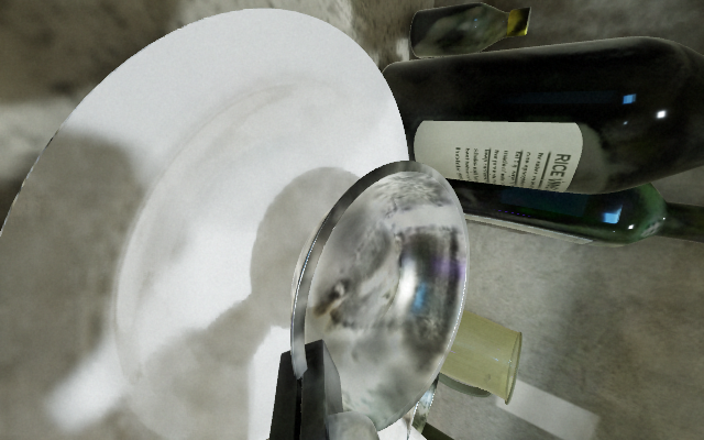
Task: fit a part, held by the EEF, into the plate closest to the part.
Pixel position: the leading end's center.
[360, 276]

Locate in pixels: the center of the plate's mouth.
[328, 265]

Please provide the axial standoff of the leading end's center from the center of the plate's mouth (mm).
20.6

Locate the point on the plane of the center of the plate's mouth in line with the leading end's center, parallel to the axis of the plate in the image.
[329, 265]

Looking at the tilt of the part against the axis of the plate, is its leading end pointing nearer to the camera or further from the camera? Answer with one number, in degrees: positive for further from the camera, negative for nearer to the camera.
18

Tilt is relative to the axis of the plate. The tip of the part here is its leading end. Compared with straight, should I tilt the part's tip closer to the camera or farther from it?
Closer to the camera.

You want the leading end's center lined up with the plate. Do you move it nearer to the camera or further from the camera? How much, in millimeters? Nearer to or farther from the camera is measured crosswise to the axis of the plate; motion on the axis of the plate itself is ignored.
0.9 mm nearer

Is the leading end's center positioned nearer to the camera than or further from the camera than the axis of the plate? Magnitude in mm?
0.9 mm further

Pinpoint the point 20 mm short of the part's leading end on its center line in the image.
[389, 287]

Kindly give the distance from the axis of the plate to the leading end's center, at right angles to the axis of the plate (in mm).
0.9
